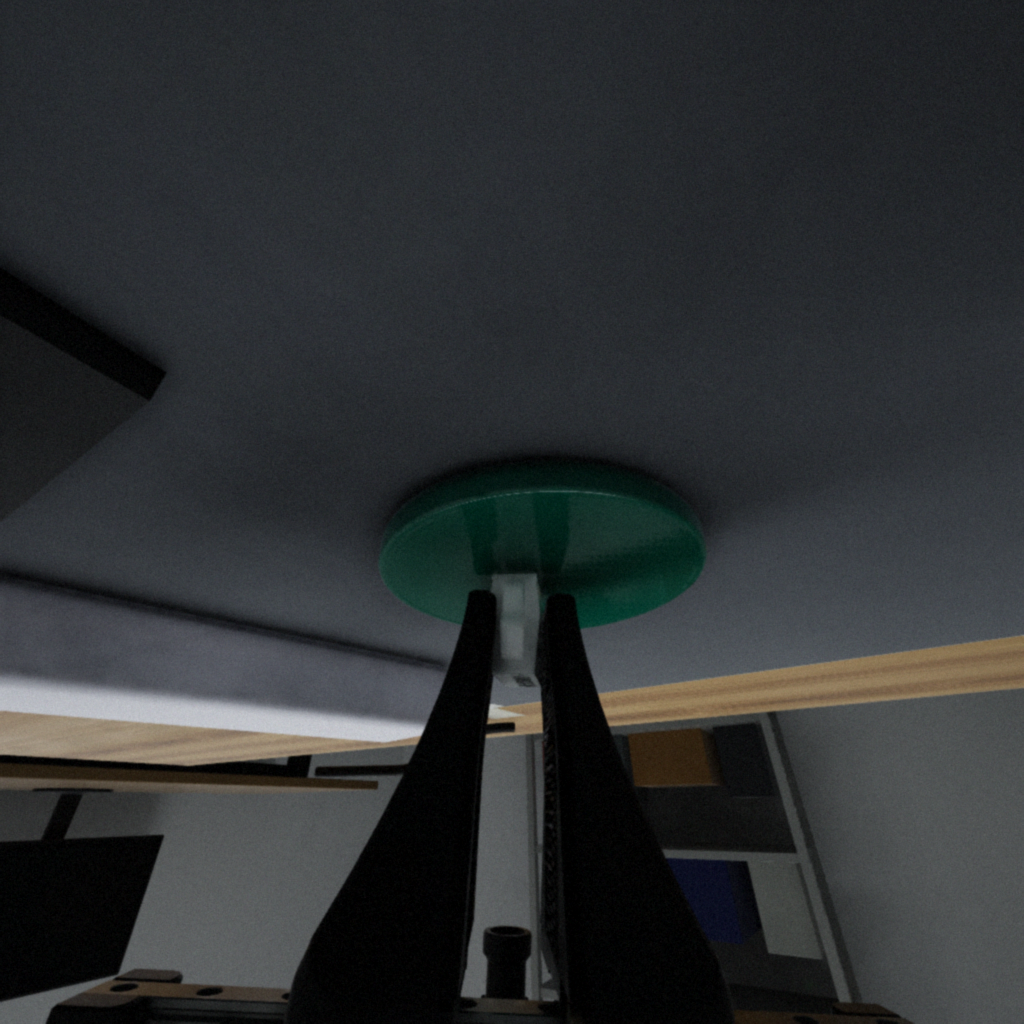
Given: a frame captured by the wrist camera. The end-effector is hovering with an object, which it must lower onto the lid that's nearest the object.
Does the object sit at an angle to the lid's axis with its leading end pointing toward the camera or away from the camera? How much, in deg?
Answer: 5° toward
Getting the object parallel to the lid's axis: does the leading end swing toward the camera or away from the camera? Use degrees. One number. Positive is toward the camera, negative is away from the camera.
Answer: -5
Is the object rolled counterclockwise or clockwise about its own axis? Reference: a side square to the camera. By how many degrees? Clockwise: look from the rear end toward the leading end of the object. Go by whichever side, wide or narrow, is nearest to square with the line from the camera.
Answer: 6° counterclockwise
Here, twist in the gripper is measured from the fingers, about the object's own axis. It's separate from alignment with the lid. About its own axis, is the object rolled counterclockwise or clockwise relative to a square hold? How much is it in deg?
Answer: 9° counterclockwise
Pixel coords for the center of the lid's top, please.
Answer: [540, 581]
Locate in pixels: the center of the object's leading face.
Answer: [519, 587]
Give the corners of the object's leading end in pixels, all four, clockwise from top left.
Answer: [492, 573], [536, 571], [543, 599], [505, 601]
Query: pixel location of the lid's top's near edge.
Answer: [541, 488]
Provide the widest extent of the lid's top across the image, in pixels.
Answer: 329
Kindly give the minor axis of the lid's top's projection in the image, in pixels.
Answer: 143
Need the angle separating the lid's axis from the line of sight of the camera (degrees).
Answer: 66
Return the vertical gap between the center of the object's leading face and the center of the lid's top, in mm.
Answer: 1.4
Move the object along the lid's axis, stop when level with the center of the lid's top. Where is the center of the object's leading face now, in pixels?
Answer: [519, 583]
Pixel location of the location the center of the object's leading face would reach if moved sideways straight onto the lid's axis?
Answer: [540, 586]
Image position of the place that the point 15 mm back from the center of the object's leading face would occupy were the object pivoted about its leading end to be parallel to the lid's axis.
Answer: [520, 642]
